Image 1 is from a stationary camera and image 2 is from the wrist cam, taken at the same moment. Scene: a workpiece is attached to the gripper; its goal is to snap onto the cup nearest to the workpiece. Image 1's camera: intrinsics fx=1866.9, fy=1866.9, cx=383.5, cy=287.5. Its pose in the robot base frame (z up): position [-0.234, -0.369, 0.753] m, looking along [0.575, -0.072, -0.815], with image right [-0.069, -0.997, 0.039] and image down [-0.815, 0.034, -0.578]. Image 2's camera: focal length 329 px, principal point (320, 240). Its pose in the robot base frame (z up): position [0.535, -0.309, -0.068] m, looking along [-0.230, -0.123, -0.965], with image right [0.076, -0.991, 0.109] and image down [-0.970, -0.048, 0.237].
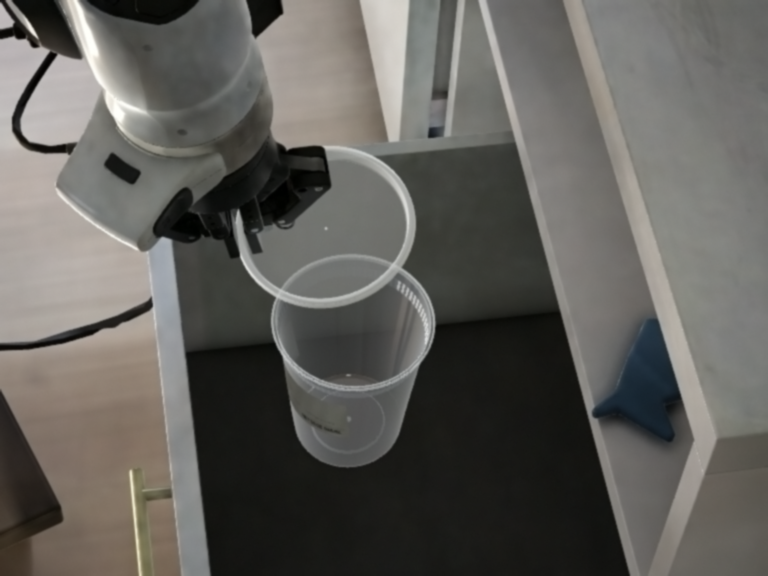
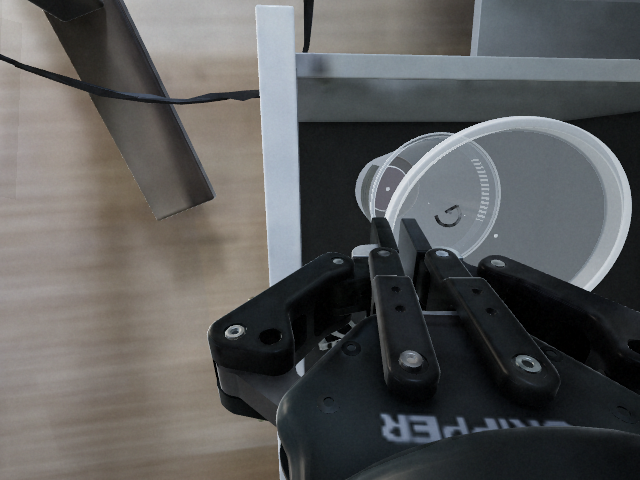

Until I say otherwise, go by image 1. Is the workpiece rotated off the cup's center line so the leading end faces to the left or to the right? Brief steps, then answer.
Leading end at (325, 228)
10 mm back along its center line: (324, 221)
If it were straight, that would be at (326, 219)
The difference has a component of 1.7 px to the left
At about 1.54 px/mm, that's 1.7 / 1.54 = 1.1 mm
Its tail end leans asin(1.1 / 10) = 6° that way, so its leading end points to the right
So: right
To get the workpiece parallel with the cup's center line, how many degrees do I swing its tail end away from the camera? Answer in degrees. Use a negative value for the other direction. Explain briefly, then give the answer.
If it were straight, the workpiece would be seen about 37° from end-on
It's seen about 27° from end-on
Its tail end leans 37 - 27 = 10° nearer to the camera, so its leading end points further from the camera
So: 10
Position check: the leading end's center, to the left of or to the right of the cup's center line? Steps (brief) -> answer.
Leading end at (325, 228), cup at (353, 320)
Gap along the axis ≈ 112.1 mm
Pushed straight on, it lands at (323, 324)
Its miss has a component of 29.4 px to the left
Scale that way ≈ 1.42 px/mm
Offset = 29.4 / 1.42 = 20.7 mm
So: left
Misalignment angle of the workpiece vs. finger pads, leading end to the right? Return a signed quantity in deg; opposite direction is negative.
-1
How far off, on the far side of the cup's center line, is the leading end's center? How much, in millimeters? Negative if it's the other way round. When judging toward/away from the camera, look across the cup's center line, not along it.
-4.7
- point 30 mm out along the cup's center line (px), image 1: (354, 295)
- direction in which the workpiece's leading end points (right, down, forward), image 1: [0.08, 0.42, 0.91]
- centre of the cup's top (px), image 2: (437, 203)
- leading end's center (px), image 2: (495, 234)
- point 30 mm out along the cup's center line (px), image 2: (454, 208)
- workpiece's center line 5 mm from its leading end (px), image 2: (499, 238)
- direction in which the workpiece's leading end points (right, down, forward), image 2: [0.03, -0.40, 0.92]
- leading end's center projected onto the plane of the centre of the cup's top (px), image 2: (412, 205)
